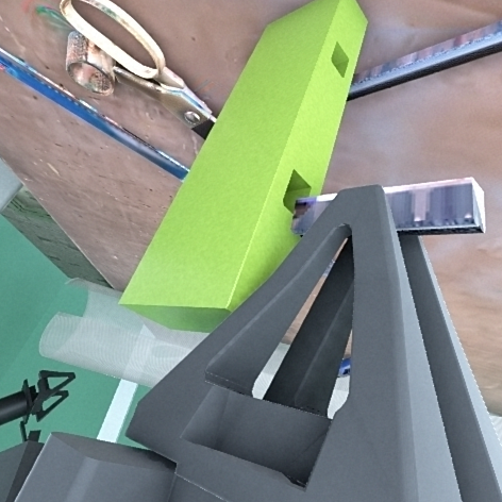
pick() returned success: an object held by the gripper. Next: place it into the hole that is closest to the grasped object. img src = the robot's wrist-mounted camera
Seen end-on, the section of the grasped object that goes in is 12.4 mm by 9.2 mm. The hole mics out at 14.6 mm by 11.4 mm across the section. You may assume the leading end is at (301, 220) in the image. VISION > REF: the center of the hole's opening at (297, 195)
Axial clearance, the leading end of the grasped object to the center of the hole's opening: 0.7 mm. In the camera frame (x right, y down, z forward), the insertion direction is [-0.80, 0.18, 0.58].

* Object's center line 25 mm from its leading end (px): (366, 213)
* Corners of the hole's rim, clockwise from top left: (293, 168), (311, 187), (301, 222), (281, 203)
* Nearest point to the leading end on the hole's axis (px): (299, 194)
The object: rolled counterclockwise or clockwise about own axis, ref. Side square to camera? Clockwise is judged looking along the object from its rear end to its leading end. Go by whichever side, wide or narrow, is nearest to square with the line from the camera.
Clockwise
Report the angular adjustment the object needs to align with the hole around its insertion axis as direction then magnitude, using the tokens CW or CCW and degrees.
CW 12
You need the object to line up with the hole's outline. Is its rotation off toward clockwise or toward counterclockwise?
It's off toward counterclockwise.
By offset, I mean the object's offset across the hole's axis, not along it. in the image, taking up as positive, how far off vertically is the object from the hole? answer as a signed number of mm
-8.6 mm
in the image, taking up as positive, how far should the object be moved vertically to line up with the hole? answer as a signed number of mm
+8.6 mm
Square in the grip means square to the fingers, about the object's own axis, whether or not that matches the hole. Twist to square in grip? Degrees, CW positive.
+10°
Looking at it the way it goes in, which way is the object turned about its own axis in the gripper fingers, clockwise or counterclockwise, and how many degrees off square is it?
10° counterclockwise
